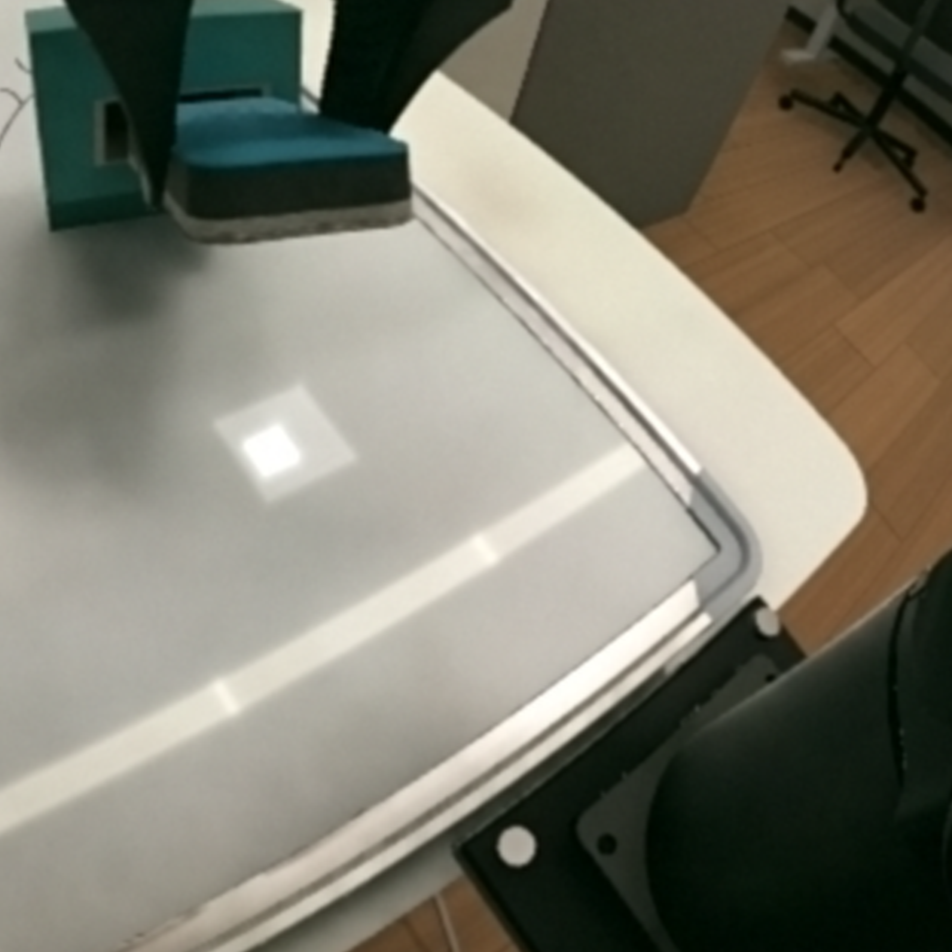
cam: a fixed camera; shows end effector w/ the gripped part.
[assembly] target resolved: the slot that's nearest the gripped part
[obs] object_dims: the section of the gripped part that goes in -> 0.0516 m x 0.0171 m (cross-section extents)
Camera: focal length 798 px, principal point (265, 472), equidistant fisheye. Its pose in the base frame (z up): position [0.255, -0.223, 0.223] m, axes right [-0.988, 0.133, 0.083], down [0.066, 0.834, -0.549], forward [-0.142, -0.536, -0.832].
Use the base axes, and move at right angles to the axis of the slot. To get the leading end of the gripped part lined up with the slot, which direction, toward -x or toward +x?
+x
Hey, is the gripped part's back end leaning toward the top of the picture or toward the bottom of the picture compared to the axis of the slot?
up
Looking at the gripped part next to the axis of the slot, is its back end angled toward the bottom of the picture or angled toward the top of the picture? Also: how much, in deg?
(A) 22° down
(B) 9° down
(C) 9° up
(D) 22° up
C
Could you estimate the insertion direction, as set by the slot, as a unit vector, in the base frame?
[0.15, -0.95, -0.26]
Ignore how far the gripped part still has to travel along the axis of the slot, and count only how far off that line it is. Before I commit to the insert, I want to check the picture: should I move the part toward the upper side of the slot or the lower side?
Move it toward the upper side in the picture.
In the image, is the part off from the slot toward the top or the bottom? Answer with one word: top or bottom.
bottom
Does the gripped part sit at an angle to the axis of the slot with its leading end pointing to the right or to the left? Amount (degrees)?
0°
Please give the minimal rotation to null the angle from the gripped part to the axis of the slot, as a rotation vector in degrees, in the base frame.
[-9, -2, 0]
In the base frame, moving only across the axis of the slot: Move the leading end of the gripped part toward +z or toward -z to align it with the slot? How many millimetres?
+z, 1.9 mm
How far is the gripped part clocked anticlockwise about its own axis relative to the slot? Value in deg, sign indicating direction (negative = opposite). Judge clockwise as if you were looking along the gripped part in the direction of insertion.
0
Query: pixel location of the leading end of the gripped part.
(199, 127)
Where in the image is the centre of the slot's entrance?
(185, 122)
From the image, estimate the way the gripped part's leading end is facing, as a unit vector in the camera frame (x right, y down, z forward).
[-0.29, -0.51, 0.81]
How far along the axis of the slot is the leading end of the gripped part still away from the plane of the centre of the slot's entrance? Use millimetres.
Unclear from this far: roughly 0 to 15 mm. A closer look would help.
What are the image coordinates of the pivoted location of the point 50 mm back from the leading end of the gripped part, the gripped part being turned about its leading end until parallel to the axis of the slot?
(241, 178)
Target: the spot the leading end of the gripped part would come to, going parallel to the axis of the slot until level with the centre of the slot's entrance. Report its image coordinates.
(199, 127)
